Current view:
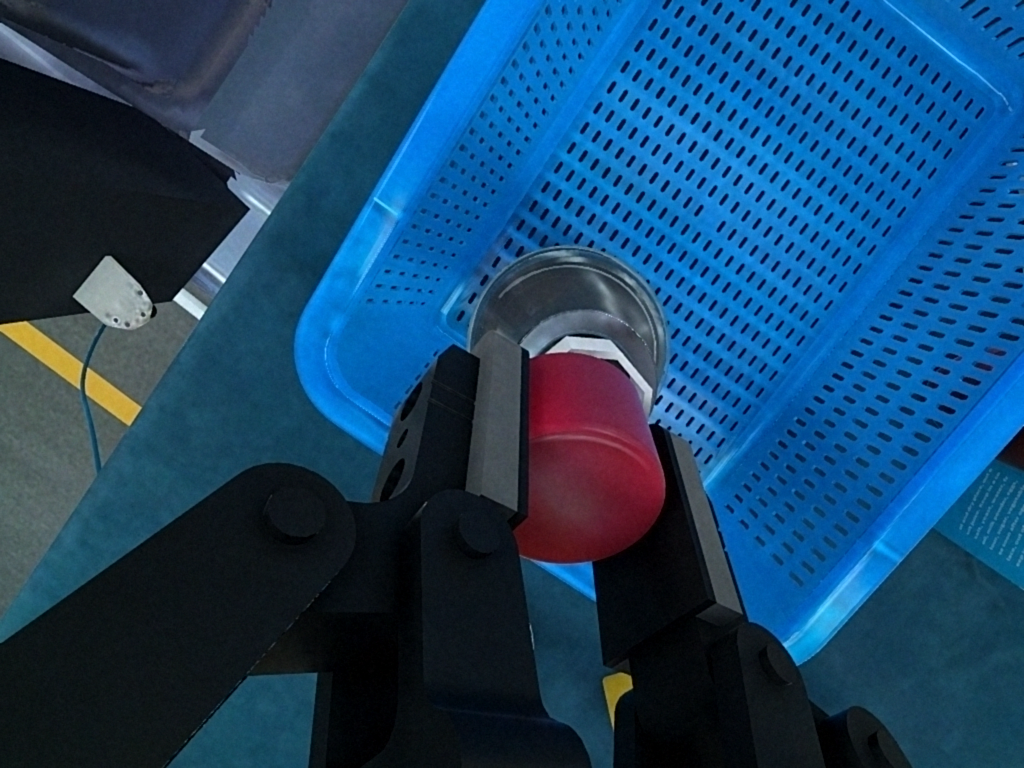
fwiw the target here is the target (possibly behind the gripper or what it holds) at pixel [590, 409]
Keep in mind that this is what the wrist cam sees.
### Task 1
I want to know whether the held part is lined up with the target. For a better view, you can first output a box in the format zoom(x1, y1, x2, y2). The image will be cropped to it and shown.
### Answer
zoom(460, 320, 740, 600)
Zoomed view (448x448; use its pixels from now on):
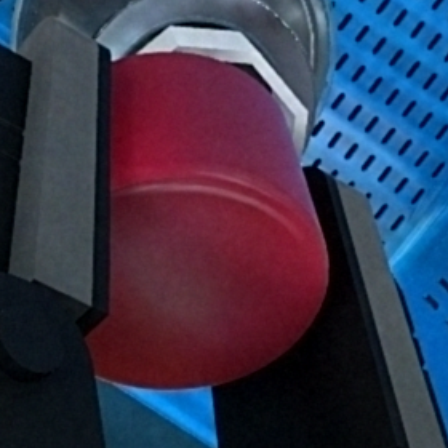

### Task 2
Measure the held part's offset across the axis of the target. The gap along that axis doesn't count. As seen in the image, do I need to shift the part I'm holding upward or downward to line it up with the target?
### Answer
upward

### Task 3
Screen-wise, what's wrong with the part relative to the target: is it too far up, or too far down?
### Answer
It's too far down on the screen.

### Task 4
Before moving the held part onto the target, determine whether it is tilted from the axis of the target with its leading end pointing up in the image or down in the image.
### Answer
Up

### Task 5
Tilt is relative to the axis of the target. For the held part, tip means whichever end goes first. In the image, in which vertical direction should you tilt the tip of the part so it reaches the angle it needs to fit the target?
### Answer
Down

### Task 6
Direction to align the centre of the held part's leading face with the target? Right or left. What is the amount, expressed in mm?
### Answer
Right, 6 mm

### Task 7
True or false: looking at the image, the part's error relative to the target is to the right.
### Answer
False

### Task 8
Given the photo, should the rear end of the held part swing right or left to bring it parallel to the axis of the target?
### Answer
Left

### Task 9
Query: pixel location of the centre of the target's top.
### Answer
(208, 142)

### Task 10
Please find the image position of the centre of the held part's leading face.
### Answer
(160, 163)

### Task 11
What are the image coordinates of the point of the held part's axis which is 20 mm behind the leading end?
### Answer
(176, 291)

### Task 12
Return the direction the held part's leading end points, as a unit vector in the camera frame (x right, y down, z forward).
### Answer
[-0.01, -0.56, 0.83]

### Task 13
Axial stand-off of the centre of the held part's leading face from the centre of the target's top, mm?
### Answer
7 mm

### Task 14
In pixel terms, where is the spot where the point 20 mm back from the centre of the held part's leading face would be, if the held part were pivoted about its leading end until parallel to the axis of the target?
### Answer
(170, 220)

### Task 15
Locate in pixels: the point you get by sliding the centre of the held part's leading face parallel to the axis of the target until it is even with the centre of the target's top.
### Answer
(157, 148)
